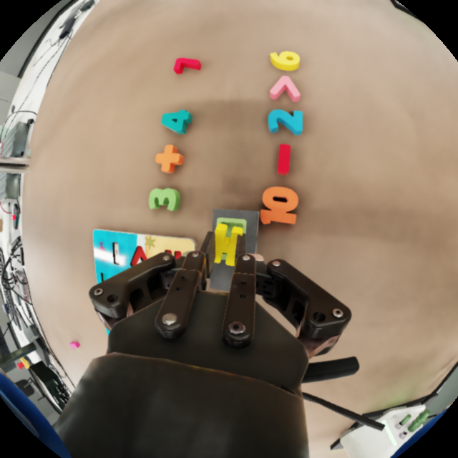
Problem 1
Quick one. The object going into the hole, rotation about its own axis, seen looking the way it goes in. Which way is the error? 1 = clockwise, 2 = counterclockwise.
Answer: 1
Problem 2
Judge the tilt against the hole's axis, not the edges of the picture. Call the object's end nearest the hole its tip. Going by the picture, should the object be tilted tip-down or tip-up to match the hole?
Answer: tip-down
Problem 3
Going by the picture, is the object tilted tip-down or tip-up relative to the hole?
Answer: tip-up
